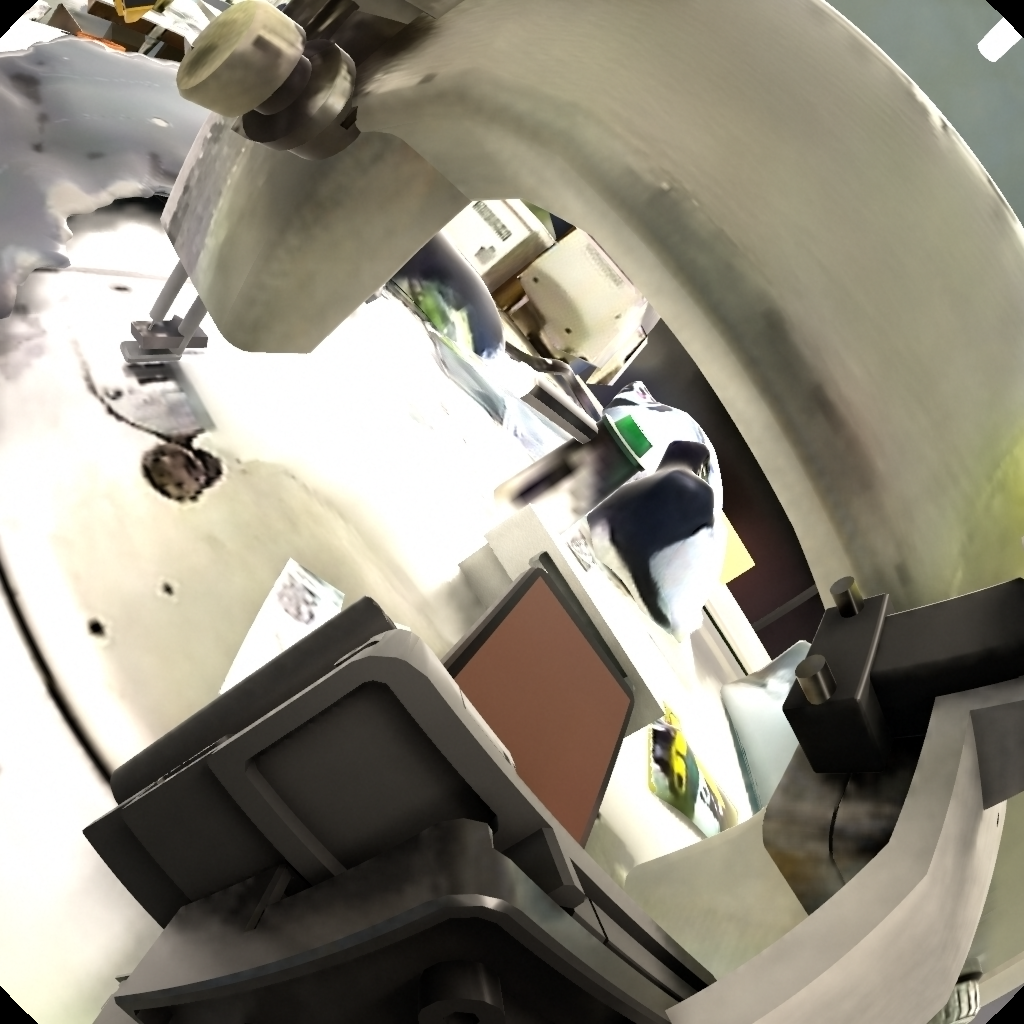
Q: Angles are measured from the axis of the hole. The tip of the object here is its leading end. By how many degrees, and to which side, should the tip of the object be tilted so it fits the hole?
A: 11.8° to the left
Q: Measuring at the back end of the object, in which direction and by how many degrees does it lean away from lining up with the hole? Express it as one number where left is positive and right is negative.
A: +11.8°
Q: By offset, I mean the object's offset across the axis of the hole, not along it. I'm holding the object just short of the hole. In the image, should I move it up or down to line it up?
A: up
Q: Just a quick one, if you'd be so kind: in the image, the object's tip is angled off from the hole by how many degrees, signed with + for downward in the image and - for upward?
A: -19.5°
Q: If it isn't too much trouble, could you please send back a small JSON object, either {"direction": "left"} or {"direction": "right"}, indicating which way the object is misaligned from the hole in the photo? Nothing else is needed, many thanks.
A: {"direction": "right"}
